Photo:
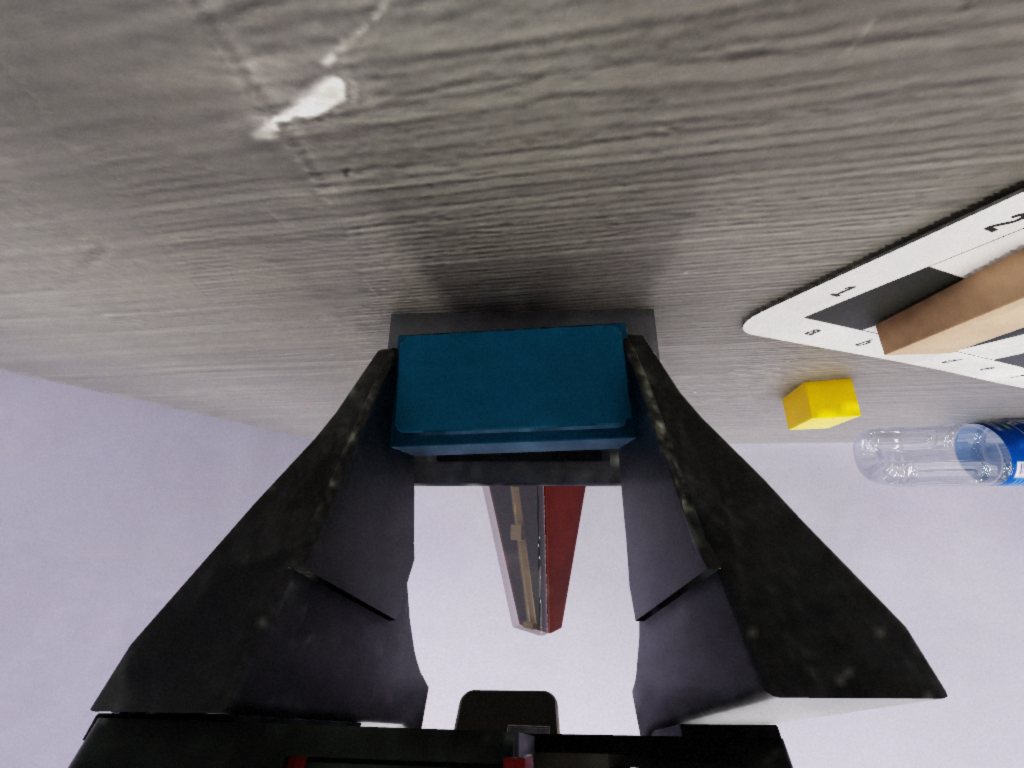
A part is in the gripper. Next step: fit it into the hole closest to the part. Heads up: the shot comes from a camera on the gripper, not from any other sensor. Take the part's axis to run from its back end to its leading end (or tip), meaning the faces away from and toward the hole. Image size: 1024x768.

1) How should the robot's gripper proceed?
It's lined up and straight, so push it straight in.
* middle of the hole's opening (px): [517, 415]
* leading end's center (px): [515, 401]
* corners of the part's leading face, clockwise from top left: [419, 360], [612, 350], [624, 448], [413, 456]
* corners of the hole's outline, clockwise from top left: [432, 373], [603, 371], [610, 461], [426, 461]
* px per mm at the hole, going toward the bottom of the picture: 2.6
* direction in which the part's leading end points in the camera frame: [0.07, 0.31, 0.95]
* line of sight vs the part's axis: 16 degrees
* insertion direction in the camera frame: [0.04, 0.28, 0.96]

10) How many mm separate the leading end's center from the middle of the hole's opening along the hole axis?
Unclear from nearly end-on: probably 12 to 26 mm. A side view would help.
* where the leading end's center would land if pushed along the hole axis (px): [517, 415]
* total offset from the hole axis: 0.2 mm
